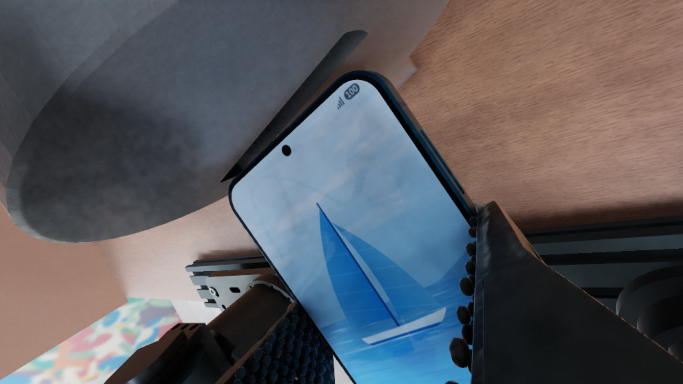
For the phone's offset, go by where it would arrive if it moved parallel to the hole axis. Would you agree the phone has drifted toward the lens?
Yes
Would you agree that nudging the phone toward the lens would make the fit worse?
Yes
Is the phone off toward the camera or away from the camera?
toward the camera
